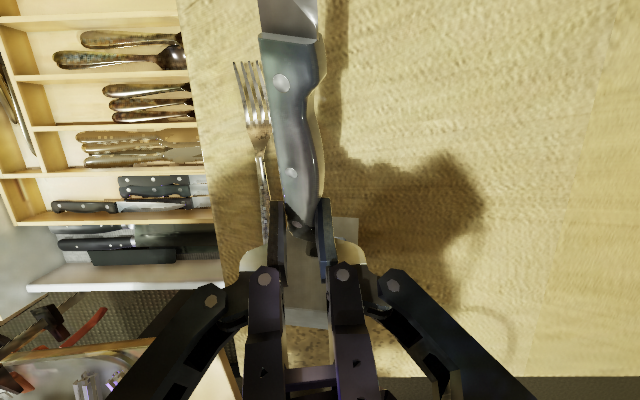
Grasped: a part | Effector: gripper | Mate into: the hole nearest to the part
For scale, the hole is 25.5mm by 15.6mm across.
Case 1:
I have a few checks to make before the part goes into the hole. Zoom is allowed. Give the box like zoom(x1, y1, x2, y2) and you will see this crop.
zoom(230, 110, 390, 270)
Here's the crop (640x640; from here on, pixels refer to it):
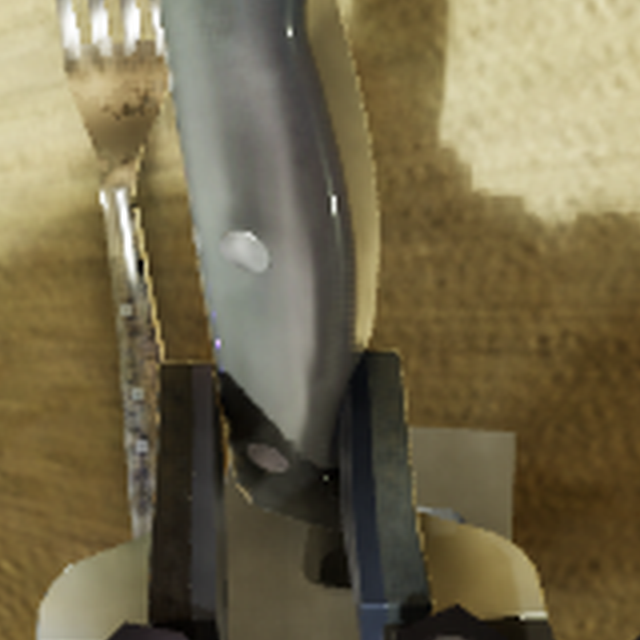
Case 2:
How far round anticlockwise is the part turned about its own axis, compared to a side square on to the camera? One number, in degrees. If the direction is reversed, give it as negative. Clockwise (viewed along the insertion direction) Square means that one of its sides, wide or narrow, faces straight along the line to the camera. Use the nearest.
-24.7
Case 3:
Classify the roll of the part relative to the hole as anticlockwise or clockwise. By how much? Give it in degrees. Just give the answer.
12.4 deg clockwise
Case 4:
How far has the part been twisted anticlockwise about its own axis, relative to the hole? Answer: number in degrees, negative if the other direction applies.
-12.4
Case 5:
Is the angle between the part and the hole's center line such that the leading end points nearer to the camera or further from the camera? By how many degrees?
0.5 deg nearer
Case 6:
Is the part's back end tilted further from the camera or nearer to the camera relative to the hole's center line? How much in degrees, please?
0.5 deg further
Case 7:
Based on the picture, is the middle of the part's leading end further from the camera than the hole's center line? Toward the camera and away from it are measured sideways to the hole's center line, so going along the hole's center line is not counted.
Yes
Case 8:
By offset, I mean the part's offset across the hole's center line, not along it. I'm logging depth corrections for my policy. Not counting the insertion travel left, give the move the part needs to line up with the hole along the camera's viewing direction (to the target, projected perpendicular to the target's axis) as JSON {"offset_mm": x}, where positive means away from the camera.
{"offset_mm": -4}
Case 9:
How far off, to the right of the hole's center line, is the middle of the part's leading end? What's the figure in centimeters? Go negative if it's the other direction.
-1.0
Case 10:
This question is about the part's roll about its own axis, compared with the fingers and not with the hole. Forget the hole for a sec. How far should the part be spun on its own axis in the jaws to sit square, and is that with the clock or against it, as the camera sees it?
24.8 degrees against the clock
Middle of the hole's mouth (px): x=384, y=546
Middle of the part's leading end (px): x=310, y=497
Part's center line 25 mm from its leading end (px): x=303, y=395
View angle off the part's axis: 32.6 deg
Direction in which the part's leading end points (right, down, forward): [0.00, 0.64, 0.77]
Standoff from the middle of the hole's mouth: 1.2 cm
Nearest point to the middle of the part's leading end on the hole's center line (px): x=380, y=506
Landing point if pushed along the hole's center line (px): x=319, y=538
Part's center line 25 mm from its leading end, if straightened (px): x=289, y=399
